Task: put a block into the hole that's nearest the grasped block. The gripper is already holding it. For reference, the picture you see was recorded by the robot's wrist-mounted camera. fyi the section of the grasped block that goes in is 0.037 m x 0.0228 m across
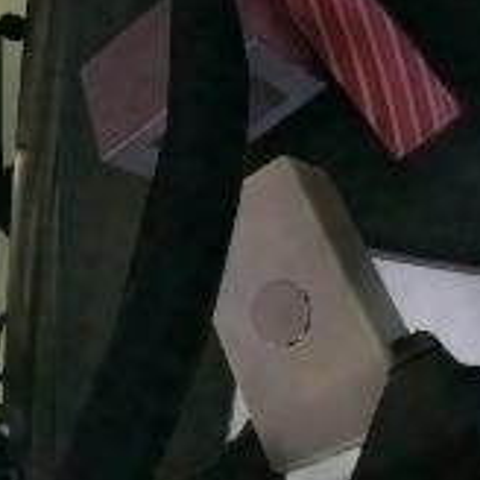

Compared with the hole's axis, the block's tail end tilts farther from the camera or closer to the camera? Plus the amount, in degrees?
farther, 4°
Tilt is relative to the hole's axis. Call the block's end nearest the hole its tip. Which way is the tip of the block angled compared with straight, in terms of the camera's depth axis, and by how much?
Toward the camera, 4°
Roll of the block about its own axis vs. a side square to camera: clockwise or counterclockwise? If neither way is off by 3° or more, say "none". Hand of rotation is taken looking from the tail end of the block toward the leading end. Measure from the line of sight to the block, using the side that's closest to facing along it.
counterclockwise
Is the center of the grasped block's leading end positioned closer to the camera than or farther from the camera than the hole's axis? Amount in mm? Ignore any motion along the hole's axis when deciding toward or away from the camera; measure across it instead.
closer, 4.3 mm
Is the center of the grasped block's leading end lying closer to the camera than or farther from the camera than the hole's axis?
closer
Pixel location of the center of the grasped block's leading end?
(252,194)
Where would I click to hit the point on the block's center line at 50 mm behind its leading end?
(325,367)
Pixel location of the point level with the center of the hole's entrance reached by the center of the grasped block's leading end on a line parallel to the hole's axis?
(219,112)
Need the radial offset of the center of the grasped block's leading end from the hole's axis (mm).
4.4 mm
